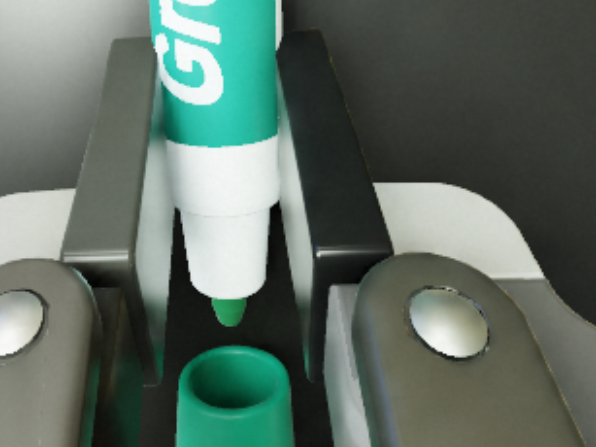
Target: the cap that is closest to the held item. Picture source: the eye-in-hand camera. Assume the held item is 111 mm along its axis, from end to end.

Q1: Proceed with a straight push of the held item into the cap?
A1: Not yet. Swing the held item's back end 5° away from the camera, pivoting on its leading end. Shift the held item 3.0 mm toward the camera. Then push it straight in.
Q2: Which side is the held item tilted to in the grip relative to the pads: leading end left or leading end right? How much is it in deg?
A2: 0°
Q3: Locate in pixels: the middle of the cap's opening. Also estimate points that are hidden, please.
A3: (233, 377)
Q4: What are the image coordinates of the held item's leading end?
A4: (230, 320)
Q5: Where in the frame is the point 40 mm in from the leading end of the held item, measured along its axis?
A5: (217, 61)
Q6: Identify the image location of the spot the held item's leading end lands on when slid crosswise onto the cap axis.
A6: (230, 332)
